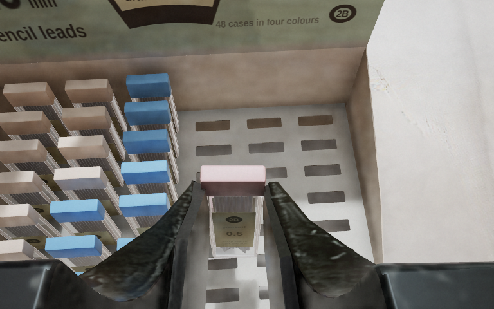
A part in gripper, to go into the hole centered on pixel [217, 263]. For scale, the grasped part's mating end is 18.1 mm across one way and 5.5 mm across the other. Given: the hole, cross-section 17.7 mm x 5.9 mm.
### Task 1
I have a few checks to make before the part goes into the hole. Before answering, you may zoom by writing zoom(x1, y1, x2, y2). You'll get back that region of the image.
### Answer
zoom(170, 150, 320, 300)
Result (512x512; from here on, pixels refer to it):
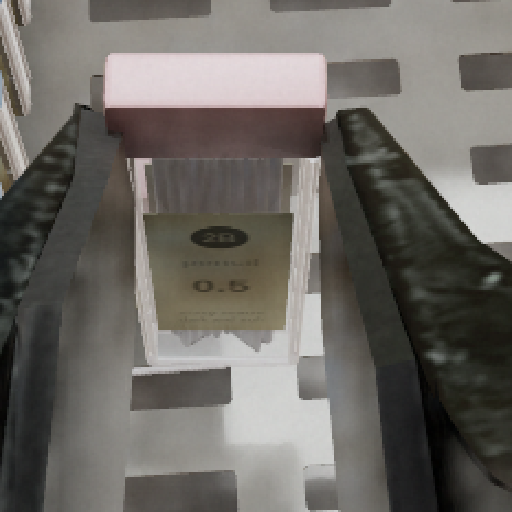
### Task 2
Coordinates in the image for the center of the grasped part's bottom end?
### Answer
(222, 345)
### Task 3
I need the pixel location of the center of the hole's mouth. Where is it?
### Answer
(163, 386)
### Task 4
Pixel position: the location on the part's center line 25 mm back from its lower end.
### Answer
(221, 275)
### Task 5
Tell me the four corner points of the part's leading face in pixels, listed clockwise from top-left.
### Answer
(148, 323), (297, 323), (298, 367), (146, 367)
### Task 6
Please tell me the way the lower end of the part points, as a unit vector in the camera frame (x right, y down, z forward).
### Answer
[-0.01, 0.47, 0.88]
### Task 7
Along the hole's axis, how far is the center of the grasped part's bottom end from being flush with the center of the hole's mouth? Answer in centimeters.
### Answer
Hard to tell from nearly end-on: roughly 0.00 to 2.20 cm. A side view would help.
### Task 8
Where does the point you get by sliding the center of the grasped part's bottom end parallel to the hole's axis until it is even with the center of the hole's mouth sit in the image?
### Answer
(225, 385)
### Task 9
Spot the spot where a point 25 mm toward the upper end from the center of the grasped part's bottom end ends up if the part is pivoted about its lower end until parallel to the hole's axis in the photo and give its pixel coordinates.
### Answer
(218, 280)
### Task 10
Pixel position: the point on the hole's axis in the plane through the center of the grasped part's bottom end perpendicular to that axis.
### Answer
(155, 347)
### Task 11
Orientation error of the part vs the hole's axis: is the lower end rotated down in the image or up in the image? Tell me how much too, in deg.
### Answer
1.1° down
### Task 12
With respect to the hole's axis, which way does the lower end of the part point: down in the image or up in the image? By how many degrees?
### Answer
1.1° down
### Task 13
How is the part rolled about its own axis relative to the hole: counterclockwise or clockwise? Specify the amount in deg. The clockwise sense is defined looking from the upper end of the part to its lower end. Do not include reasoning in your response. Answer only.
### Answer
3.2° clockwise
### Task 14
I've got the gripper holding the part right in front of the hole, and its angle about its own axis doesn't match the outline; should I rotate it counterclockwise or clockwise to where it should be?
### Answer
Rotate it 3.2° counterclockwise.
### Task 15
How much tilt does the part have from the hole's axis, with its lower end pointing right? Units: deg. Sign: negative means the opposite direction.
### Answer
-0.6
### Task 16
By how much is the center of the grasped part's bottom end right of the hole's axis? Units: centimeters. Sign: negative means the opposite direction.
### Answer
0.81
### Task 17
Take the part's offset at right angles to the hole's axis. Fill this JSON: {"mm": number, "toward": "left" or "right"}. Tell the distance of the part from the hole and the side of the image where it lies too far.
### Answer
{"mm": 8.1, "toward": "right"}
